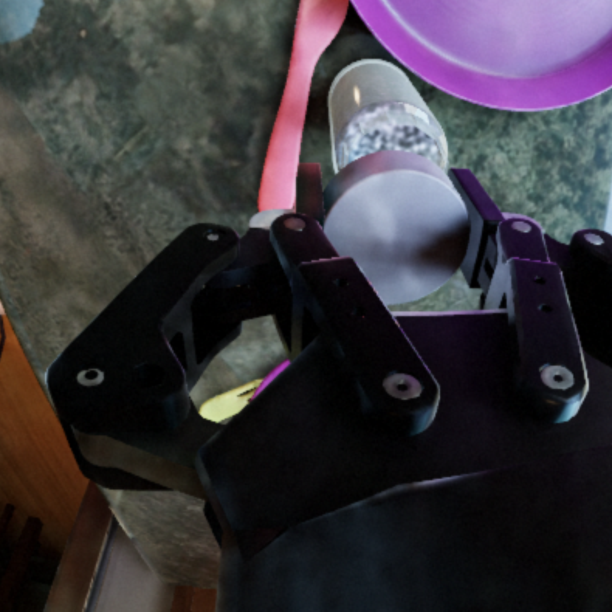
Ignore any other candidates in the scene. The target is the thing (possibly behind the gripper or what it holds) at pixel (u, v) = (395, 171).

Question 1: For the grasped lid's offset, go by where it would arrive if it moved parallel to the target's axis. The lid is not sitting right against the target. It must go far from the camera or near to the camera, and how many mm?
Near to the camera, by 1.7 mm.
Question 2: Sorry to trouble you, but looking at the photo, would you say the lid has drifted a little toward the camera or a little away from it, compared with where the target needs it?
away
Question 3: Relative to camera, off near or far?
Far
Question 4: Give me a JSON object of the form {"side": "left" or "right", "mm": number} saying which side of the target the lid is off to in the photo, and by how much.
{"side": "left", "mm": 6.4}
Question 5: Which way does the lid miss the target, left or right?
left
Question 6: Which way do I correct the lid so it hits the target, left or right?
right
